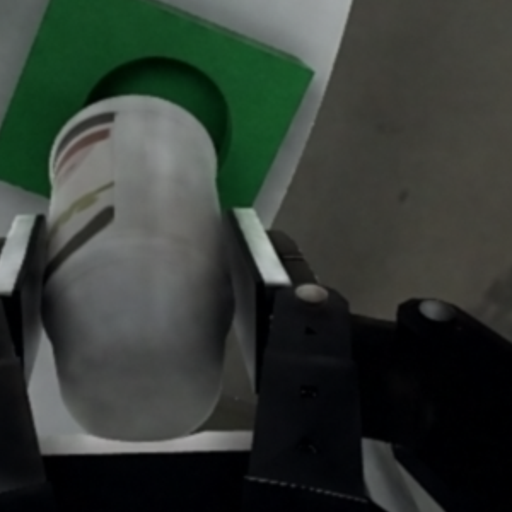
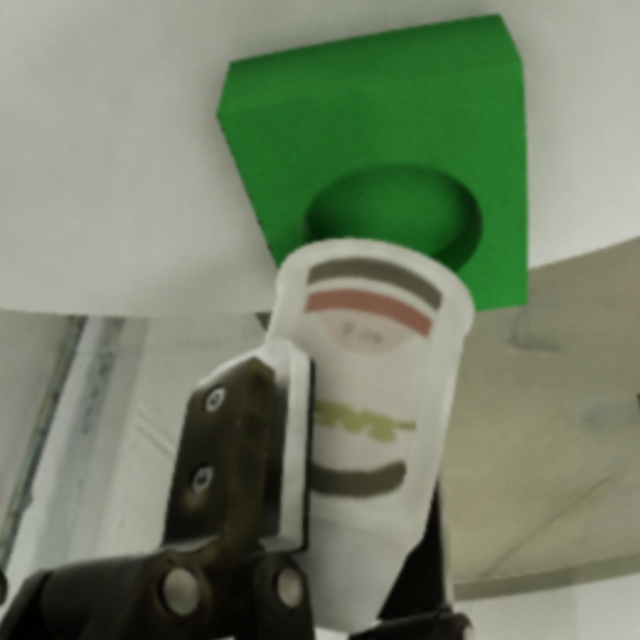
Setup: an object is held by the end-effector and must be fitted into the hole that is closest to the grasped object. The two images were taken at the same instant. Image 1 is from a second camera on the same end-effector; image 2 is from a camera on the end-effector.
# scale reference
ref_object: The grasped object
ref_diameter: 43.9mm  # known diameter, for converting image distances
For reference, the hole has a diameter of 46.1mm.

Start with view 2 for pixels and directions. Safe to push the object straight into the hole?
No. Swing the object's tail end 13° right and 9° toward the camera, pivoting on its leading end. Move the object 4.8 mm right and 5.1 mm away from the camera. Then slide it straight in.
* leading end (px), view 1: [133, 165]
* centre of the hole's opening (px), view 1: [155, 131]
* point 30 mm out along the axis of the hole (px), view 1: [159, 166]
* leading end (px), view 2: [375, 295]
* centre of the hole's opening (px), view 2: [392, 234]
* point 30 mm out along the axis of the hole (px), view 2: [398, 329]
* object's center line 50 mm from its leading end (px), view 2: [321, 516]
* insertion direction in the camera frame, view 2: [0.05, -0.69, 0.72]
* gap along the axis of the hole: 24.1 mm
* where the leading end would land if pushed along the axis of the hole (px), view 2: [372, 220]
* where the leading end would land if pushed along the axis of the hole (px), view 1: [132, 137]
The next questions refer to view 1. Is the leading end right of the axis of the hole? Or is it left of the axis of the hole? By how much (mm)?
left, 6.8 mm
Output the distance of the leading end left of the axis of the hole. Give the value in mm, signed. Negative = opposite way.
6.8
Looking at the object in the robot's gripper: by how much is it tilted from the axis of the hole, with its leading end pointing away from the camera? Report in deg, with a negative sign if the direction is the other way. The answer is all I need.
-16
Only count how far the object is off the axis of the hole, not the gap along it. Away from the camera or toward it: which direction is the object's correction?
Toward the camera.
